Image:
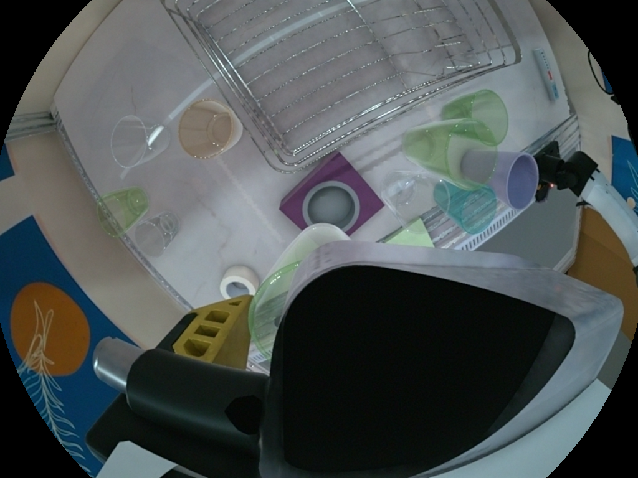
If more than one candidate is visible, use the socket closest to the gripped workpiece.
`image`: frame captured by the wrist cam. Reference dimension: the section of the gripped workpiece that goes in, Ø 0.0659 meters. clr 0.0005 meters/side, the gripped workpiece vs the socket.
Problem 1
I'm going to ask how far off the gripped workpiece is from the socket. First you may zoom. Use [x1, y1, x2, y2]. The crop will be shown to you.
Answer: [250, 180, 400, 330]
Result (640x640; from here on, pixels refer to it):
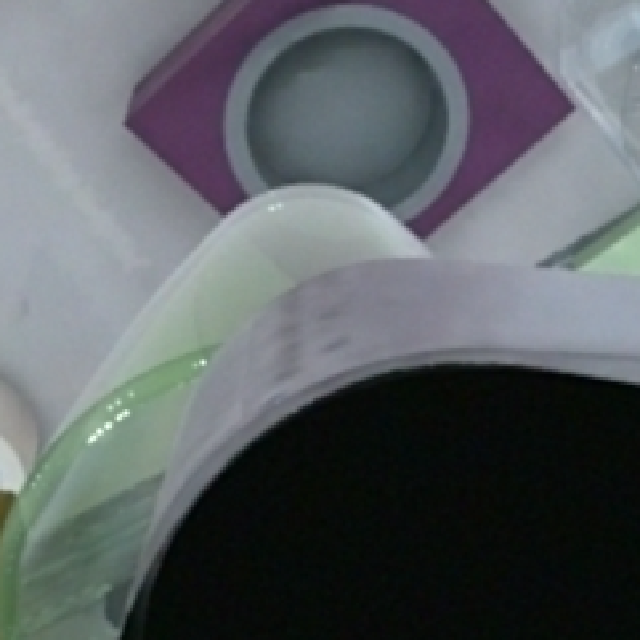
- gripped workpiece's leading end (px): (309, 299)
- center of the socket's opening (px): (348, 126)
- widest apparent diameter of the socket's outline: 204 px
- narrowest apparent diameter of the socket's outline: 191 px
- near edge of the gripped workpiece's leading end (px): (277, 187)
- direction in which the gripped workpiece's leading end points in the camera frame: [0.00, -0.26, 0.96]
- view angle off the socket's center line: 20°
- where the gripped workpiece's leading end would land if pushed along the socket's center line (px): (287, 182)
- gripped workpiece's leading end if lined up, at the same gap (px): (389, 228)
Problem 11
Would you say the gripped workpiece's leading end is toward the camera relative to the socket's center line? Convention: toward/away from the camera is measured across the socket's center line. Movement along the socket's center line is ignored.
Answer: no
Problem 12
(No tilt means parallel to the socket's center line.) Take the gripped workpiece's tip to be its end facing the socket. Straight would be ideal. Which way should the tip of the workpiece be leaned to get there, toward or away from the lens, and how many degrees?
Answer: Toward the lens, 11°
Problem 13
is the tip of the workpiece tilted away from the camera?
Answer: yes
